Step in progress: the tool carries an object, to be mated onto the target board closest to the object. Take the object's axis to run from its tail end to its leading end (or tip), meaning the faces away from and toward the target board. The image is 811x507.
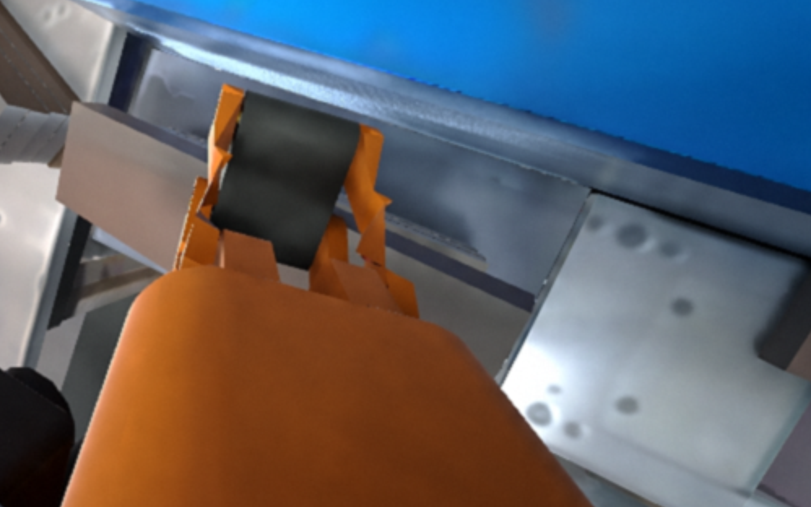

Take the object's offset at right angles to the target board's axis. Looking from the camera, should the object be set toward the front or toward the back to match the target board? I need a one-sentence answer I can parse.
It should be set toward the back.
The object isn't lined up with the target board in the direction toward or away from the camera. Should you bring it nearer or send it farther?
Farther
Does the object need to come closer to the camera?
No.
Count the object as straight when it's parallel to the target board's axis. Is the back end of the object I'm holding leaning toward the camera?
No.
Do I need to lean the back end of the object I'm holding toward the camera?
Yes.
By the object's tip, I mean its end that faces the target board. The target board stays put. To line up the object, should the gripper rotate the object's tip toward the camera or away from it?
Rotate the tip 14° away from the camera.
